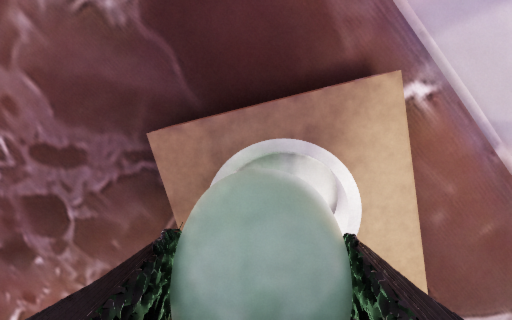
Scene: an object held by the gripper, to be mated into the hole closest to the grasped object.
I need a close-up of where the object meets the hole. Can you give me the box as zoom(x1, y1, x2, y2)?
zoom(140, 20, 440, 320)
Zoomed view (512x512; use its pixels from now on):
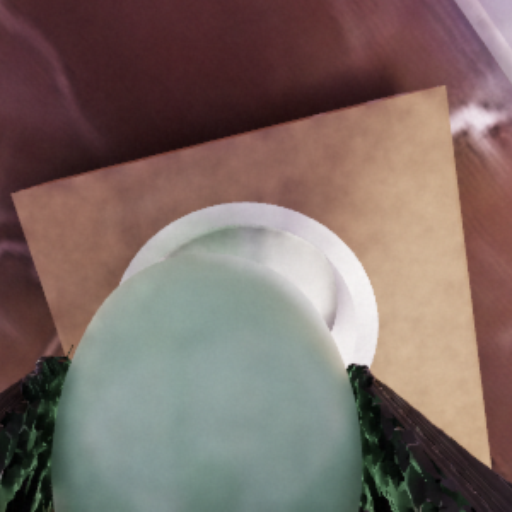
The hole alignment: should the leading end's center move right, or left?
Right
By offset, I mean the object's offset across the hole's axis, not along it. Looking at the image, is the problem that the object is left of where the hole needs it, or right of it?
It's left of it.
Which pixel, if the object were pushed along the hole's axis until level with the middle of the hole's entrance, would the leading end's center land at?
(209, 329)
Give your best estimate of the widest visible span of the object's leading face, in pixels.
259 px
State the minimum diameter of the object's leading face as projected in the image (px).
243 px
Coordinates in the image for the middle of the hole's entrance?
(243, 333)
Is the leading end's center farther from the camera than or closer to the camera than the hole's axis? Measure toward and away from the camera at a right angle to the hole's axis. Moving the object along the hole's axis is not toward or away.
Closer
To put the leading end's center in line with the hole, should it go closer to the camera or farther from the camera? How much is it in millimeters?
Farther, 2 mm
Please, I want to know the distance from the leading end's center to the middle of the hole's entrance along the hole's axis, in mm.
28 mm
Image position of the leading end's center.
(207, 380)
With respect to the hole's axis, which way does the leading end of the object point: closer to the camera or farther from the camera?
Farther
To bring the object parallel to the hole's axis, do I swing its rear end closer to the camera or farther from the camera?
Farther
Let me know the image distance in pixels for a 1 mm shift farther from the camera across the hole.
3.2
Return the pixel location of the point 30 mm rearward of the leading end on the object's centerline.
(205, 460)
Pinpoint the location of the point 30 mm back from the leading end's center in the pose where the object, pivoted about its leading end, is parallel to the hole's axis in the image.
(204, 473)
